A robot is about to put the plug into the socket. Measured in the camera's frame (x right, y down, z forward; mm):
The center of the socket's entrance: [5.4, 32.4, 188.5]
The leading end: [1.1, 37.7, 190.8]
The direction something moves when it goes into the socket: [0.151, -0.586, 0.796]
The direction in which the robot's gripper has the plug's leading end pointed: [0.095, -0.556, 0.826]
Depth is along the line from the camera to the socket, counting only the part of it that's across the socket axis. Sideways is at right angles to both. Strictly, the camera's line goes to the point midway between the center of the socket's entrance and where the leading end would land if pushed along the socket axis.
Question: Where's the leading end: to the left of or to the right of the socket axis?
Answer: Left
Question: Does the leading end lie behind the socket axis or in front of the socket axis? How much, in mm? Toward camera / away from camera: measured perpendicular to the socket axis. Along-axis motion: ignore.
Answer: Behind, 6.1 mm
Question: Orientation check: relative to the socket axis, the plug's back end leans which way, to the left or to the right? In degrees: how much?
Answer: Right, 3°
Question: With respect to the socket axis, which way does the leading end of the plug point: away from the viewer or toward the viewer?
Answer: Away
